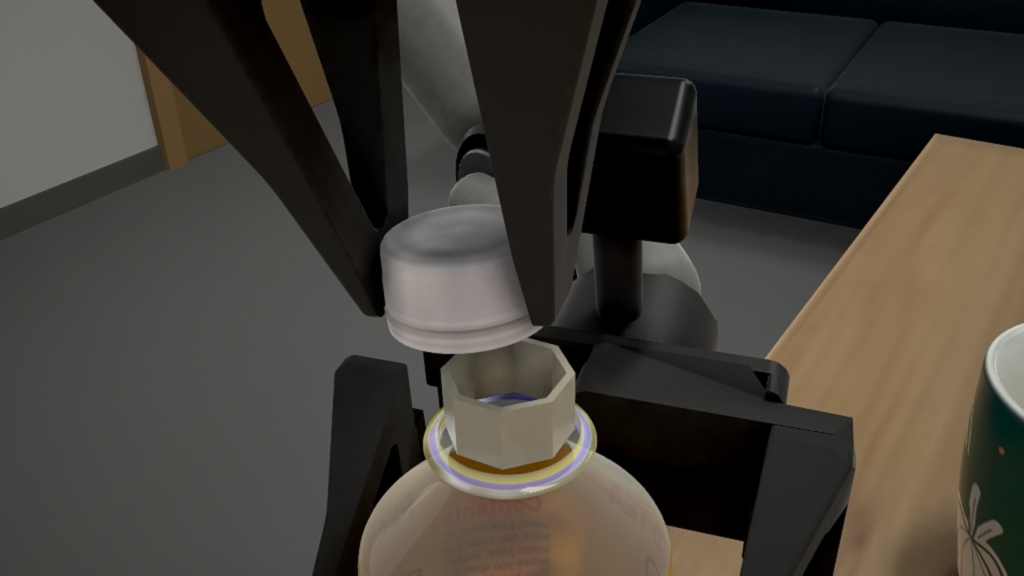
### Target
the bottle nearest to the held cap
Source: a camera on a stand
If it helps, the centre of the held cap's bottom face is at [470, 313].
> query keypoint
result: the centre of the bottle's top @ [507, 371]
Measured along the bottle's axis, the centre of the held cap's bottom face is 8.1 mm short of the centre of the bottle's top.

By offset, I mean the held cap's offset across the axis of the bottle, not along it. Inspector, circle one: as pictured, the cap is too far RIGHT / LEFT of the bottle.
Left

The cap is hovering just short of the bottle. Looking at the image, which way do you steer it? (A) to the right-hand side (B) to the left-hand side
A

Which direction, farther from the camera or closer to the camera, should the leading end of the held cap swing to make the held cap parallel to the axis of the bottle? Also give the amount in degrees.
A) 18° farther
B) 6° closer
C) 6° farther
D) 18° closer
C

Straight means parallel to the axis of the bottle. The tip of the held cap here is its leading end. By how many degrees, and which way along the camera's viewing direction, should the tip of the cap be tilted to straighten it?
6° away from the camera

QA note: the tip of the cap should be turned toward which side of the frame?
Left

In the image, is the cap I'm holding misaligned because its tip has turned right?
Yes

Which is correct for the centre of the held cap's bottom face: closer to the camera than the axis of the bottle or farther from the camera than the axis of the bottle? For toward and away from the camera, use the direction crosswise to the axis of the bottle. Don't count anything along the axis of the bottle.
farther

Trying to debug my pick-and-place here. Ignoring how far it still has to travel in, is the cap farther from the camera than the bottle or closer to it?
Farther

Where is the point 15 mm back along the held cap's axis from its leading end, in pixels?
[461, 236]

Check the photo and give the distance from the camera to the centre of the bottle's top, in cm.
17.1 cm

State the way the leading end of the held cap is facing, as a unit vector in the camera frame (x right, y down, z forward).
[0.09, 0.90, 0.42]

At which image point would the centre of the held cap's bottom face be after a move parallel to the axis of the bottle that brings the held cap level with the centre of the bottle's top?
[473, 351]
